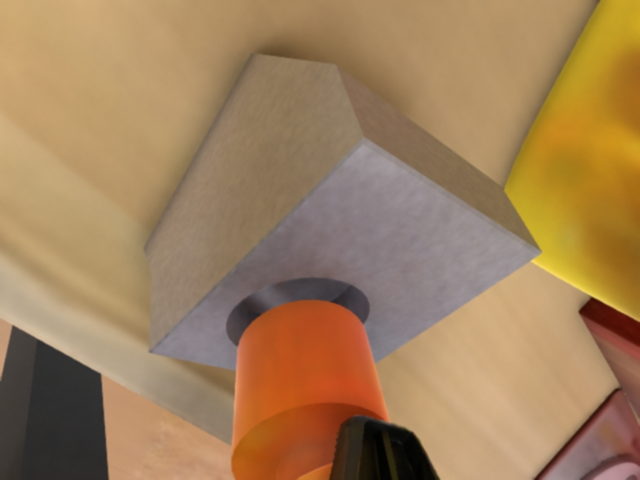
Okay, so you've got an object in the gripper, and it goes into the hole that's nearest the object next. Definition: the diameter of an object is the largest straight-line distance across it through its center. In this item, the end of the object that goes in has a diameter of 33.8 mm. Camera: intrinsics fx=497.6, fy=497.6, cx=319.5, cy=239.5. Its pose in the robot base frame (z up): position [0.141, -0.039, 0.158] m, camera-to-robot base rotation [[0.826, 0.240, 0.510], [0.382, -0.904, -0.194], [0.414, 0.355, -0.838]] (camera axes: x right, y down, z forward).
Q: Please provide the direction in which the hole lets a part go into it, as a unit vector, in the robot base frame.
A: [0.00, 0.48, -0.88]
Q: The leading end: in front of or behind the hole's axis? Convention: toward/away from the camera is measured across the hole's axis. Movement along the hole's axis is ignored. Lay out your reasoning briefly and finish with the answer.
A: Leading end at x=303, y=350, hole at x=299, y=321
Gap along the axis ≈ 7.2 mm
Pushed straight in, it lands at x=298, y=326
Its miss has a component of 4.3 px away from the viewer
Scale that way ≈ 2.02 px/mm
Offset = 4.3 / 2.02 = 2.1 mm
Answer: Behind
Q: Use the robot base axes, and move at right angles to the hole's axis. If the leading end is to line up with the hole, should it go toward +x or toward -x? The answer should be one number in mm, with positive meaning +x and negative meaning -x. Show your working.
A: Move to the right ≈ 0.4 mm, along [0.80, 0.52, 0.28]
Move away from the viewer ≈ -2.1 mm, along [0.59, -0.71, -0.38]
x: 0.4 × 0.8 + -2.1 × 0.59 = -0.9 mm
Answer: -0.9
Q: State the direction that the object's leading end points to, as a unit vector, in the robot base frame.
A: [0.16, 0.27, -0.95]
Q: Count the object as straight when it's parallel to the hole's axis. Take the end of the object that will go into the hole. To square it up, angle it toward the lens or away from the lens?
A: Toward the lens
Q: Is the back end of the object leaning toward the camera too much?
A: Yes
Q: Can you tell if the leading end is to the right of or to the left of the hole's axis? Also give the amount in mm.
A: 0.4 mm left
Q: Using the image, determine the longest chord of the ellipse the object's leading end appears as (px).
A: 131
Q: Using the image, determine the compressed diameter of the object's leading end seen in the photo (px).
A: 92
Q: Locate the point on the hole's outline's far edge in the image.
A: x=305, y=355
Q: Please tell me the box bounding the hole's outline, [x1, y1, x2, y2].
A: [226, 278, 369, 357]
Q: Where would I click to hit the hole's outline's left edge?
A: x=227, y=335
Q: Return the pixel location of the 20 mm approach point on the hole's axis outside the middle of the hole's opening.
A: x=312, y=394
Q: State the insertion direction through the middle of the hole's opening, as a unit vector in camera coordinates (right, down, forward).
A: [-0.18, -0.74, 0.64]
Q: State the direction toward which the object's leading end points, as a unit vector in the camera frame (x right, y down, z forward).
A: [-0.15, -0.54, 0.83]
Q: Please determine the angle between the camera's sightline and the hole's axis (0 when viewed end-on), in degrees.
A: 58
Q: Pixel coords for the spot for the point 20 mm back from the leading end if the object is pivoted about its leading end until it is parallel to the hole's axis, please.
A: x=317, y=428
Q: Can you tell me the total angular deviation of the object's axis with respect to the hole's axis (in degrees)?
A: 16
